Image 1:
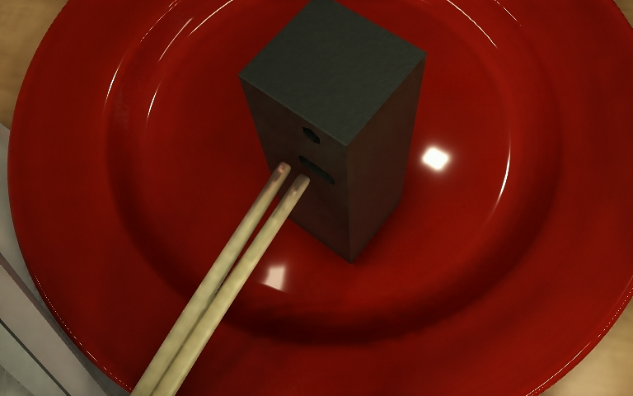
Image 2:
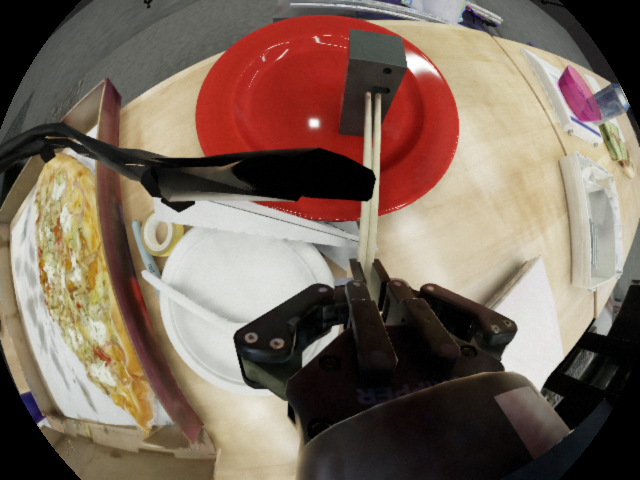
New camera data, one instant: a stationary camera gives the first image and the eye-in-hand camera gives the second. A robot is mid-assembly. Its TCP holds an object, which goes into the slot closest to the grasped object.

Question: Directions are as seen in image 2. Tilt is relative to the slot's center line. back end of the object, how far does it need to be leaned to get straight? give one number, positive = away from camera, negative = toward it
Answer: -18°
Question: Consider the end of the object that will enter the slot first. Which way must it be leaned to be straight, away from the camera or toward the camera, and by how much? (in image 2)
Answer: Away from the camera, 18°
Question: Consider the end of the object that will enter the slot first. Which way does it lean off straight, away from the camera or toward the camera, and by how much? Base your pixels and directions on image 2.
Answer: Toward the camera, 18°
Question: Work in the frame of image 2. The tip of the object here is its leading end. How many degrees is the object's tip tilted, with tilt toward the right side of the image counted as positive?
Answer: 2°
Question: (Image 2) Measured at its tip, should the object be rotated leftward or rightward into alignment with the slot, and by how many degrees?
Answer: Leftward, 2°
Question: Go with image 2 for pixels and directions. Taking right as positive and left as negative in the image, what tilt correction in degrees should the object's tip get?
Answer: -2°
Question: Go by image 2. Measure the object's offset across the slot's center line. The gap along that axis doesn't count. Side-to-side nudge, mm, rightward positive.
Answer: 5.2 mm
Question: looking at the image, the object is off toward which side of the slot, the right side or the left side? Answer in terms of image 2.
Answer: the left side
